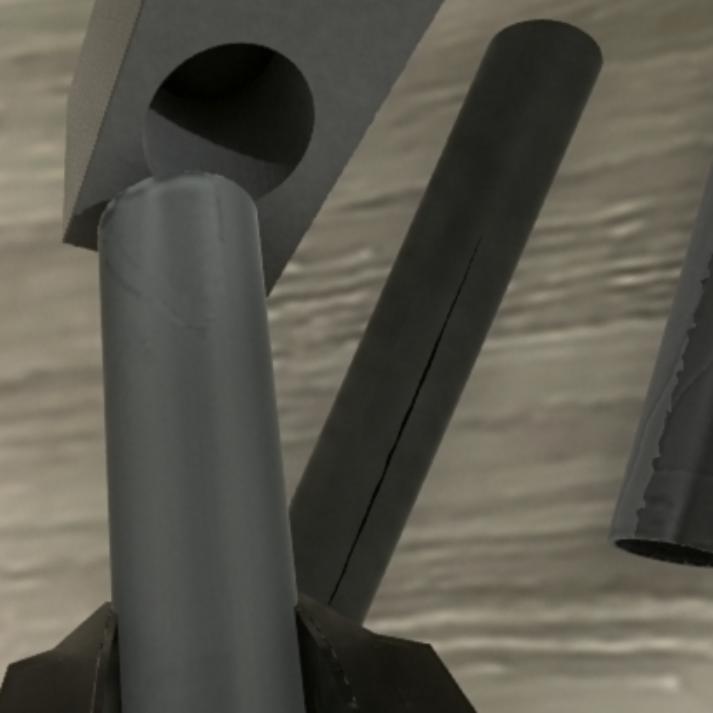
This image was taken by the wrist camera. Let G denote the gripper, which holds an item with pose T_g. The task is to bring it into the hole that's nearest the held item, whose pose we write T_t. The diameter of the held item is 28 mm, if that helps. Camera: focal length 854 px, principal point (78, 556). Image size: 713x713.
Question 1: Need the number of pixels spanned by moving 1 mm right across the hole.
6.0

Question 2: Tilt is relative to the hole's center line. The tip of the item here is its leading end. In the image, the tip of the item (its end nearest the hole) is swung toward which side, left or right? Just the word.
right

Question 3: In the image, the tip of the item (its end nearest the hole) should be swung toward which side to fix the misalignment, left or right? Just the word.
left

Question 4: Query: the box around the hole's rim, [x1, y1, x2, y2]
[143, 42, 314, 208]

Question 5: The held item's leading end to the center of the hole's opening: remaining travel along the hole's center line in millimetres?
10.2 mm

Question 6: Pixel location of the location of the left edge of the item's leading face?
(98, 240)

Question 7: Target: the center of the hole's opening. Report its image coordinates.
(227, 132)

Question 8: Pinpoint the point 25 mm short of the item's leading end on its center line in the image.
(185, 351)

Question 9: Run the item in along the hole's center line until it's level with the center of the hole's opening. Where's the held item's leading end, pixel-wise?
(173, 193)

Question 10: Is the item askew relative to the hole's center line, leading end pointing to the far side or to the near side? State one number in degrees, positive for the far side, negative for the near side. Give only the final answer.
-17

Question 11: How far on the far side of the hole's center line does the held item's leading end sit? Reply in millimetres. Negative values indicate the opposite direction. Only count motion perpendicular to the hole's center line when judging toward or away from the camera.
9.3

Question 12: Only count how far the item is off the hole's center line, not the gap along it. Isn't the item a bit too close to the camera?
No

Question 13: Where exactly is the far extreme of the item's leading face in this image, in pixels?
(185, 274)

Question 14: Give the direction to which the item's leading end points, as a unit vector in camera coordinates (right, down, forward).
[-0.03, -0.95, 0.30]

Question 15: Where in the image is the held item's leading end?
(176, 227)

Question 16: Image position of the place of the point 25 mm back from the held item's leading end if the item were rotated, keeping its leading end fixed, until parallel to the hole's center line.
(184, 321)
